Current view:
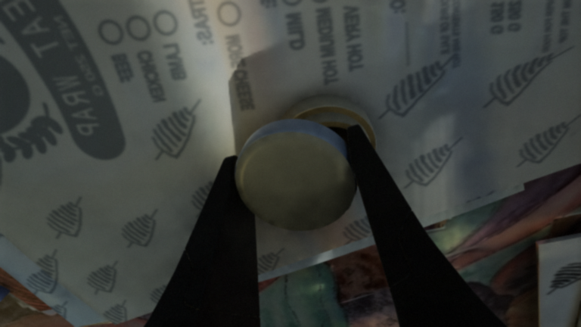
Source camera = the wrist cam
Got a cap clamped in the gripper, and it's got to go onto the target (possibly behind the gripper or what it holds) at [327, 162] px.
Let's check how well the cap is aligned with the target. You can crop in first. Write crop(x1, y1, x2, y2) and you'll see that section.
crop(160, 10, 450, 300)
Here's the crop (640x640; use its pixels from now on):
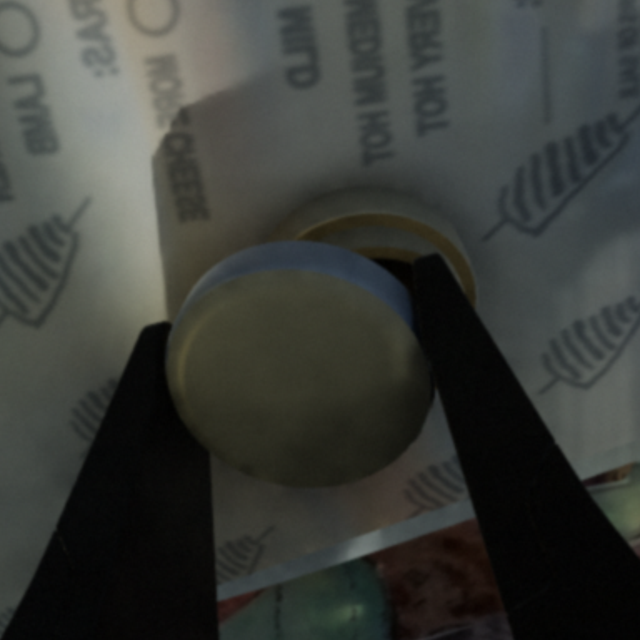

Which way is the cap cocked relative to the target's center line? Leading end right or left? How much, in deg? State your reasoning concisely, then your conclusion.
Leading end at x=303, y=357
10 mm back along its center line: x=294, y=396
If it were straight, that would be at x=306, y=399
The difference has a component of 11.3 px left
At about 7.06 px/mm, that's 11.3 / 7.06 = 1.6 mm
Its tail end leans asin(1.6 / 10) = 9° that way, so its leading end points right
Final answer: right, 9°

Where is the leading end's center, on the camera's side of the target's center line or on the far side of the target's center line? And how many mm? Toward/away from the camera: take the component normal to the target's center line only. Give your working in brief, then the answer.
Leading end at x=303, y=357, target at x=370, y=336
Gap along the axis ≈ 10.5 mm
Pushed straight on, it lands at x=300, y=319
Its miss has a component of 27.4 px towards the camera
Scale that way ≈ 5.01 px/mm
Offset = 27.4 / 5.01 = 5.5 mm
Final answer: camera's side, 5.5 mm

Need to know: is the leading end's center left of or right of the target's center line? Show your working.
Leading end at x=303, y=357, target at x=370, y=336
Gap along the axis ≈ 10.5 mm
Pushed straight on, it lands at x=300, y=319
Its miss has a component of 67.5 px left
Scale that way ≈ 6.09 px/mm
Offset = 67.5 / 6.09 = 11.1 mm
Final answer: left

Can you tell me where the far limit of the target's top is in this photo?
x=379, y=413

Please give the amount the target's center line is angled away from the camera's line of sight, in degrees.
36°

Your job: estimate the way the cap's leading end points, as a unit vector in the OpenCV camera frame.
[0.14, -0.53, 0.84]

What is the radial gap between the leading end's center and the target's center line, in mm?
12.4 mm
